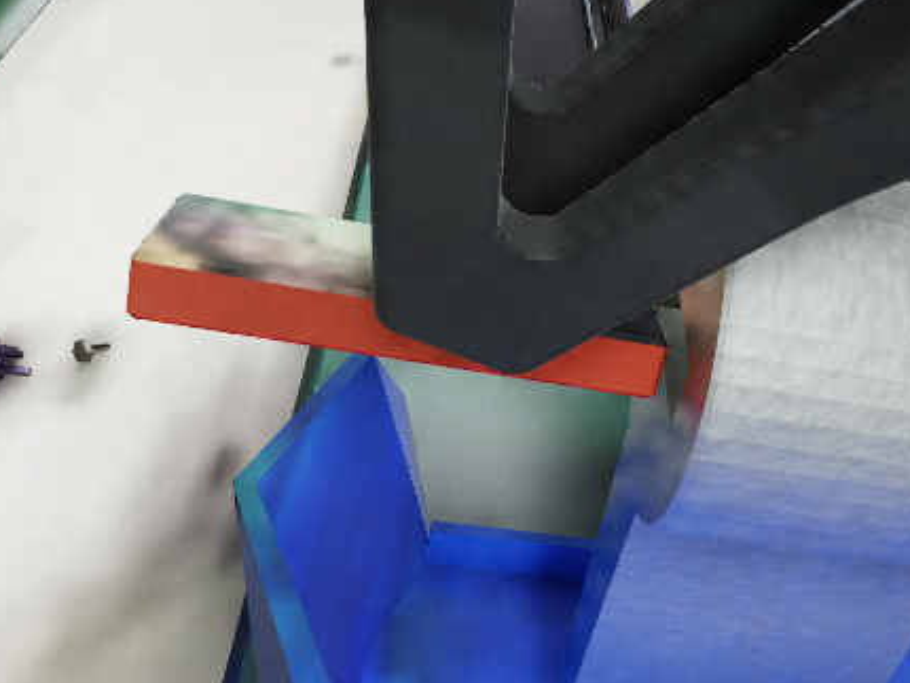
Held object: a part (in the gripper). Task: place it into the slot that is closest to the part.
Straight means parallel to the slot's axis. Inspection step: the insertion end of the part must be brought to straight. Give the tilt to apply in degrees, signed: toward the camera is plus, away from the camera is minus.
2°
